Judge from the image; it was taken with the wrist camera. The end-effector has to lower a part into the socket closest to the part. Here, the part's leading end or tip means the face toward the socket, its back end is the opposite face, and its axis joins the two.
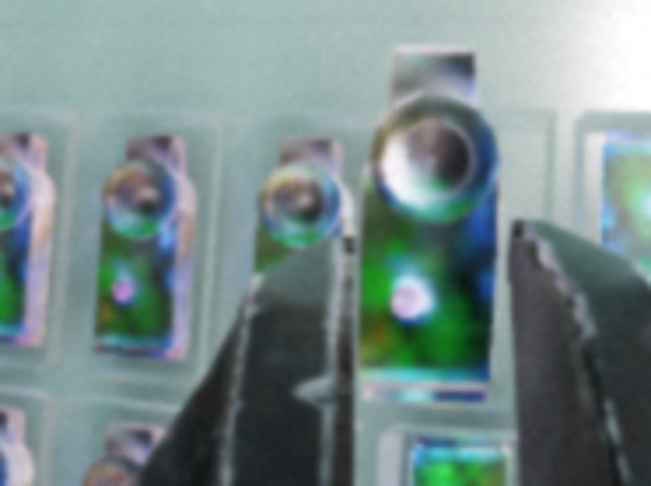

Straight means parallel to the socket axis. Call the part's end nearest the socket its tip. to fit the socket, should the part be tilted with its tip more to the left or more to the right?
right
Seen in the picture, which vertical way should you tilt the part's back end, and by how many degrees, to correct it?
Up, 18.3°
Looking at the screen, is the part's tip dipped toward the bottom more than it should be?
No
